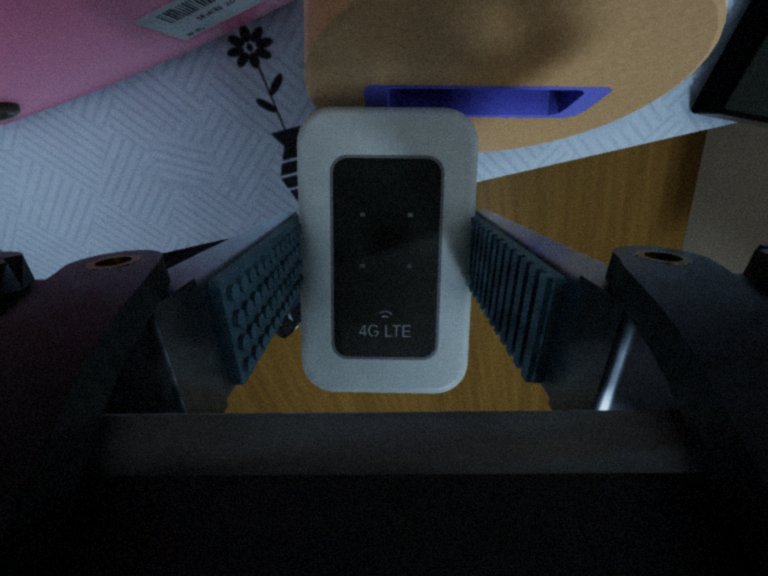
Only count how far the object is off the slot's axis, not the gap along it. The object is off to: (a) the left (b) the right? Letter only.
a
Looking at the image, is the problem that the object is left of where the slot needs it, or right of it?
It's left of it.
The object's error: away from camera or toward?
Toward the camera.
